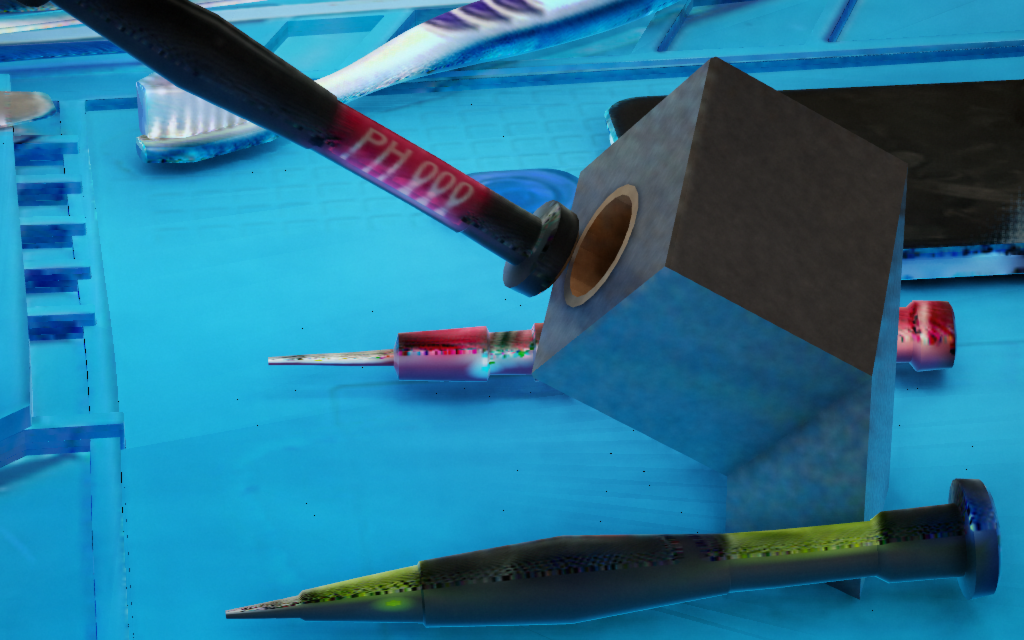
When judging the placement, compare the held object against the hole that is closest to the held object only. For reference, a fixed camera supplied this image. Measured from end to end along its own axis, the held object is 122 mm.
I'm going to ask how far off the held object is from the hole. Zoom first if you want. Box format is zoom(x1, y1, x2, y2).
zoom(290, 110, 730, 550)
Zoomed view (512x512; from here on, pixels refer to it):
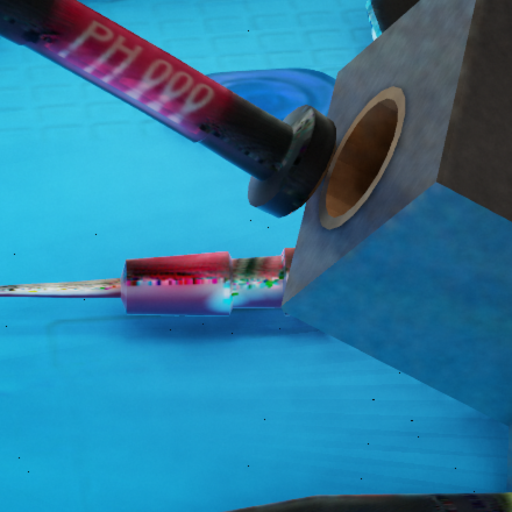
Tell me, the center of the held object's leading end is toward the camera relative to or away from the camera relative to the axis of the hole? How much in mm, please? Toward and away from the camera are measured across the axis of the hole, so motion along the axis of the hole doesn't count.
7.2 mm away
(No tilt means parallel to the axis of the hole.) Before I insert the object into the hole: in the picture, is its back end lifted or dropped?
Lifted
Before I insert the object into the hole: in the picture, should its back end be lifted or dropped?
Dropped
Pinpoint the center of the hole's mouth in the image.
(361, 157)
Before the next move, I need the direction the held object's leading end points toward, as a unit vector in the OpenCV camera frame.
[0.81, 0.47, 0.35]
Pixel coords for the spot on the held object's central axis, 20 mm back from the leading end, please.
(180, 96)
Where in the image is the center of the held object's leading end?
(308, 171)
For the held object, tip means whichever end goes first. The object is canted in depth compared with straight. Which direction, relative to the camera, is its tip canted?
Away from the camera
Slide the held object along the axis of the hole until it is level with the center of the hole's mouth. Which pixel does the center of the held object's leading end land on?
(327, 181)
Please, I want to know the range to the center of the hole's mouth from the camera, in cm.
48.5 cm
